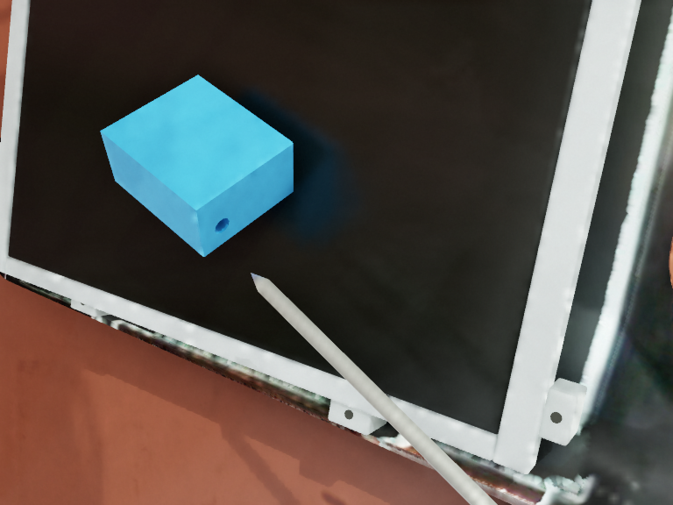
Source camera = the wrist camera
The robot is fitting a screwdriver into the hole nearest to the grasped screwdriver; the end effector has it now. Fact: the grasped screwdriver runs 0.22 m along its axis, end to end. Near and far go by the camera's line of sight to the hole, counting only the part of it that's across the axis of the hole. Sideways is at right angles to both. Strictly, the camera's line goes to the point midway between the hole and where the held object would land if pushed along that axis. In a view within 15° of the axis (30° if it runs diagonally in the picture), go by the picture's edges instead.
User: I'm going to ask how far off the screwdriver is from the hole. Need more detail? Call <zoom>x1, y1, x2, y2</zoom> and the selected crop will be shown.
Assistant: <zoom>80, 180, 290, 390</zoom>
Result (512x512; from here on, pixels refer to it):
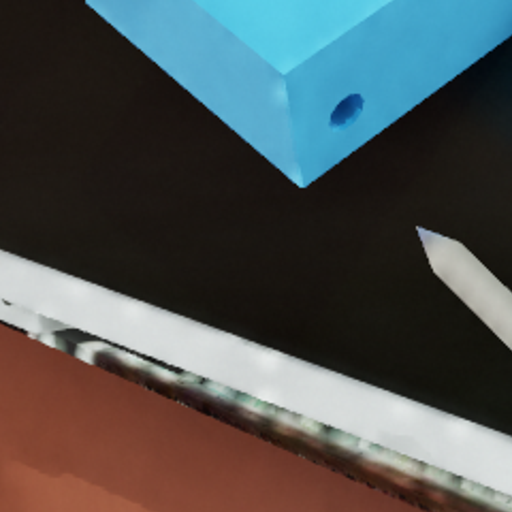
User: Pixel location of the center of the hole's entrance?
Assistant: (346, 112)
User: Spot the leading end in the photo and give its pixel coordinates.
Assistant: (415, 226)
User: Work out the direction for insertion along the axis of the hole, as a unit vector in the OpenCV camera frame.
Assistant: [-0.73, -0.56, 0.39]
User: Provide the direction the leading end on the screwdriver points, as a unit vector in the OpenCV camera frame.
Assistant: [-0.69, -0.63, 0.37]
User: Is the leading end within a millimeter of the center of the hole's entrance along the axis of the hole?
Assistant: No
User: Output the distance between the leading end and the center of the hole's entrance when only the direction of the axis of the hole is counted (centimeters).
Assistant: 2.04 cm
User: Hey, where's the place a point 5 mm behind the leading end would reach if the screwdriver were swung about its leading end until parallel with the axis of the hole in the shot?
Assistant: (444, 250)
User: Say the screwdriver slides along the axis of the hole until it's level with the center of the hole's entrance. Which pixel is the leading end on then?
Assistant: (304, 132)
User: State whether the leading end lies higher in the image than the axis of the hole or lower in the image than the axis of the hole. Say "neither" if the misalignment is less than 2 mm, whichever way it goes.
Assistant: Lower
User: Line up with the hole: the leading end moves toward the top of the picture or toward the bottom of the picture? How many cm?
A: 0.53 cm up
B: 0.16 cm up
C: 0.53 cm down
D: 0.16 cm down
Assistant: A
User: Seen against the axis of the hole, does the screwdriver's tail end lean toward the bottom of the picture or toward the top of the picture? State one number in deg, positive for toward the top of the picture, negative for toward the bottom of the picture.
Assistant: -4
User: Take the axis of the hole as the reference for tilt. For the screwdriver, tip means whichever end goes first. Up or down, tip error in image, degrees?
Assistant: Up 4°
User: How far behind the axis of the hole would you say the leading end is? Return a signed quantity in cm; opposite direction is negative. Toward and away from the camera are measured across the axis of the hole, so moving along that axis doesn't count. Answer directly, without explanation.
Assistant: -0.47
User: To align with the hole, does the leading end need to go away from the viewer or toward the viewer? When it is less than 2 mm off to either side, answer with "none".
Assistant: Away
